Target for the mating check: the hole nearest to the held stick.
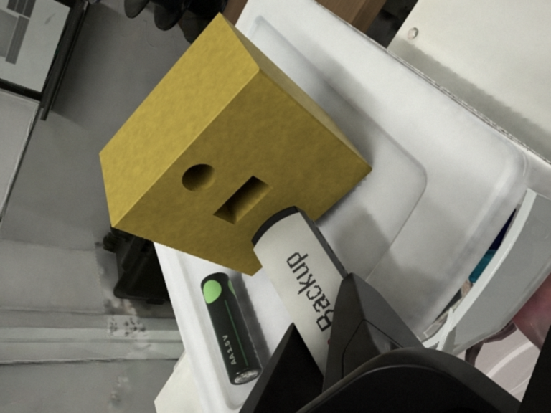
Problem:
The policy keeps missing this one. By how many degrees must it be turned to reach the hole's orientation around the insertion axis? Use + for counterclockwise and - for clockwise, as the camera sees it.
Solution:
5°

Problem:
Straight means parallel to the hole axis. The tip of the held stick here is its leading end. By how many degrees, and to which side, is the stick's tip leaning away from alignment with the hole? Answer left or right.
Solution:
4 degrees, left

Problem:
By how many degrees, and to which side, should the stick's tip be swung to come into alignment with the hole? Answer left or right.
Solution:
4 degrees, right

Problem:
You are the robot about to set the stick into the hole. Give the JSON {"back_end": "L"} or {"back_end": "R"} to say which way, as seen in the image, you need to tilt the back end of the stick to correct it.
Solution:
{"back_end": "L"}

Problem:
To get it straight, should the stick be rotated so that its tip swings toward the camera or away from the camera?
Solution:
Away from the camera

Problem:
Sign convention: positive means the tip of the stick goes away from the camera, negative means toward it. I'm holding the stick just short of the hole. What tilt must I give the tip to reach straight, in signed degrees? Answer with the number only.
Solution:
12

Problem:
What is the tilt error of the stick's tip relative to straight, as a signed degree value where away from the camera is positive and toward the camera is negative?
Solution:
-12°

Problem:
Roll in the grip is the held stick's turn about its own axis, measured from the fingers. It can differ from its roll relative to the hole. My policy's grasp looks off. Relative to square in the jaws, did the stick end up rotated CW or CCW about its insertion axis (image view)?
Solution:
CW

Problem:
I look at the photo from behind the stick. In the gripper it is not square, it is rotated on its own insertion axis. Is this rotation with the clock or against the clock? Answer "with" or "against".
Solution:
with

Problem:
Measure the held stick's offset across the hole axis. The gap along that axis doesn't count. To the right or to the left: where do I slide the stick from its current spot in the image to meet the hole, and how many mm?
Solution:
To the left, 6.5 mm

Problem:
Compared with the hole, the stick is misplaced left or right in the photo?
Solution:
Right

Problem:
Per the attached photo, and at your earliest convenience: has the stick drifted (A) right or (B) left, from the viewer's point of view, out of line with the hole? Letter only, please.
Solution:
A
